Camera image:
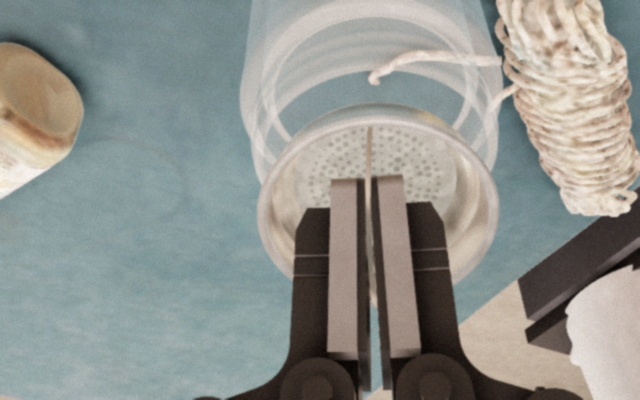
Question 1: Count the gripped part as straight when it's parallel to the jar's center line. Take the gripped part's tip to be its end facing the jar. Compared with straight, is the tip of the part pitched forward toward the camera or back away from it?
The tip is pitched back away from the camera.

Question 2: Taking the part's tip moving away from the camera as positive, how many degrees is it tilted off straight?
12.0°
